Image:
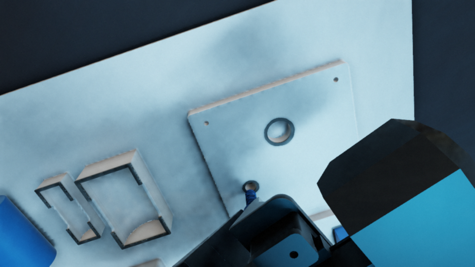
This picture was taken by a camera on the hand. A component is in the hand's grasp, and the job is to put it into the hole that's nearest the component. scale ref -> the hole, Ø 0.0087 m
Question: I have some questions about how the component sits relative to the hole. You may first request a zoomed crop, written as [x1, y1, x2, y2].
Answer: [210, 160, 310, 260]
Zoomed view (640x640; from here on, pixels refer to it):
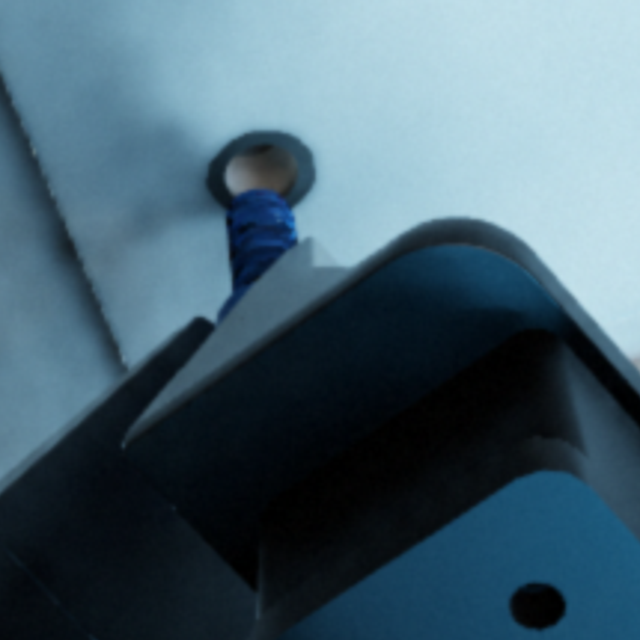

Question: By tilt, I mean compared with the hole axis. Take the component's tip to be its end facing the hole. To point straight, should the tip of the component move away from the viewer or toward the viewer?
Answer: toward

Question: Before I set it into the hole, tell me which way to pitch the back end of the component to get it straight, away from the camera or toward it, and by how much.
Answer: Away from the camera by 4.1°

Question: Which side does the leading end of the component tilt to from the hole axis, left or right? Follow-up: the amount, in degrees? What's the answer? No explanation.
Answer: 4.2 deg right

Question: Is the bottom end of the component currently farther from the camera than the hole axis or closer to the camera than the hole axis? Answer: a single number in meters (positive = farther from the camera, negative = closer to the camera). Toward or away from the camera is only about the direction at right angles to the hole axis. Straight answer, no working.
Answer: 0.0015

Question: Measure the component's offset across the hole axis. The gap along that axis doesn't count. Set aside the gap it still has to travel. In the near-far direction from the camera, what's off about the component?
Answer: It's too far from the camera.

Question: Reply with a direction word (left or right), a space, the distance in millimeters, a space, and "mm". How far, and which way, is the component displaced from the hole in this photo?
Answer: left 1.5 mm

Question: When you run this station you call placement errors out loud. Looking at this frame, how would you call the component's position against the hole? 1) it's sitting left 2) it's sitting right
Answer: 1
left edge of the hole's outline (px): [225, 183]
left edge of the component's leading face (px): [226, 224]
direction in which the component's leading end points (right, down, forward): [-0.03, -0.38, 0.93]
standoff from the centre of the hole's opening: 0.0057 m
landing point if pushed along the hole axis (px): [252, 187]
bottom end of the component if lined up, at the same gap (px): [269, 203]
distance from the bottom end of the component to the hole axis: 0.0021 m
